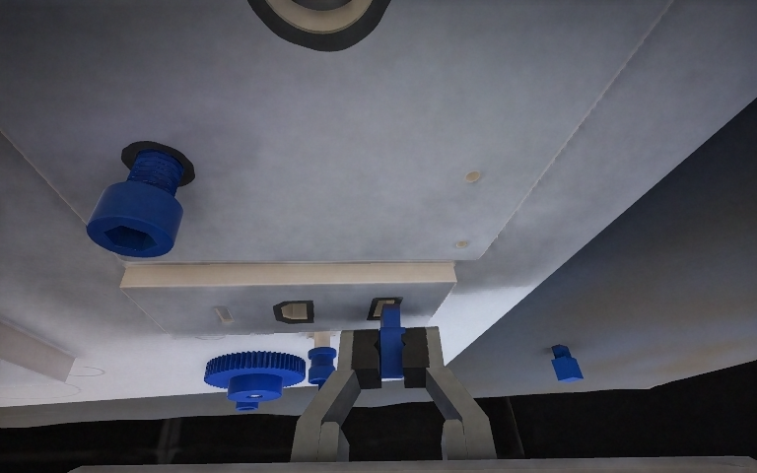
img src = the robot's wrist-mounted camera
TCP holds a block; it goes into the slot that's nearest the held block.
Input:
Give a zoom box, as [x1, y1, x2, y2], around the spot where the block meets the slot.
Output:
[330, 270, 450, 390]
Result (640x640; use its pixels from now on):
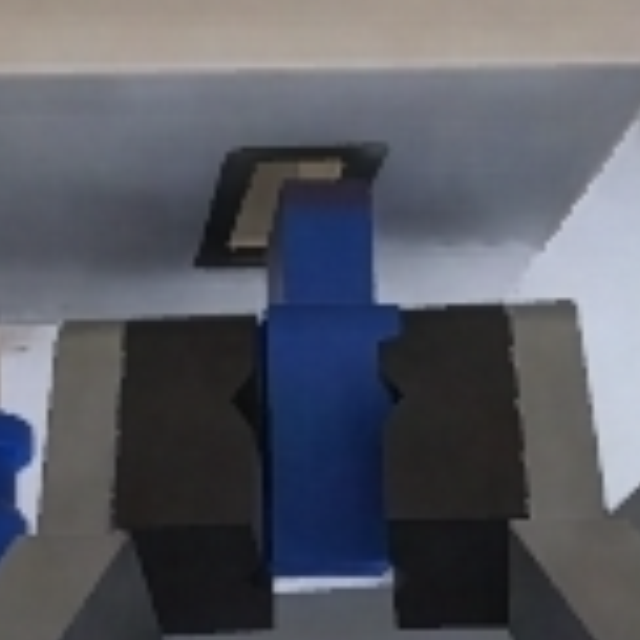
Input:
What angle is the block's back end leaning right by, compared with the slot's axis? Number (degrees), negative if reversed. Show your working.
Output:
Leading end at (314, 216)
20 mm back along its center line: (324, 483)
If it were straight, that would be at (345, 476)
The difference has a component of 21.4 px left
At about 13.7 px/mm, that's 21.4 / 13.7 = 1.6 mm
Its back end leans asin(1.6 / 20) = 5° that way, so its leading end points right
Answer: -5
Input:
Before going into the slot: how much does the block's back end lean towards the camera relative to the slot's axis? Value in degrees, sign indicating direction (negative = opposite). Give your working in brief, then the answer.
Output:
If it were straight, the block would be seen about 68° from end-on
It's seen about 73° from end-on
Its back end leans 73 - 68 = 5° farther from the camera, so its leading end points closer to the camera
Answer: -5
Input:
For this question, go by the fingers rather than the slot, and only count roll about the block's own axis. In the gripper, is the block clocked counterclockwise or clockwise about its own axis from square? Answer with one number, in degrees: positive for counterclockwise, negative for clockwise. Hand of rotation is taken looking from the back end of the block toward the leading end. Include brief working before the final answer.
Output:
Across its leading end, its midline runs from (273, 216) to (356, 216)
Square in the fingers, that would run from (273, 218) to (356, 214)
So it's rolled about 9° clockwise
Answer: -9
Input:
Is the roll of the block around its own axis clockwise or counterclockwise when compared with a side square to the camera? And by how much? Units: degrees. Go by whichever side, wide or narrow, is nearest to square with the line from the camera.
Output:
clockwise, 6 deg
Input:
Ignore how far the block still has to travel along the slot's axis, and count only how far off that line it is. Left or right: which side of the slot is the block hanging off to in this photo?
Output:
right
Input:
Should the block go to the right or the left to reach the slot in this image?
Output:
The left
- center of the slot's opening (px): (284, 211)
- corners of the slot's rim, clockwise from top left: (256, 161), (353, 159), (310, 255), (223, 258)
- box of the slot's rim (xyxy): [223, 159, 353, 258]
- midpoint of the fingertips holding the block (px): (322, 333)
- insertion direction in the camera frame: [-0.09, -0.82, 0.57]
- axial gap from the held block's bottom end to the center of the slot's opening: 1.6 mm
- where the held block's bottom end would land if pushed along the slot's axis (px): (312, 197)
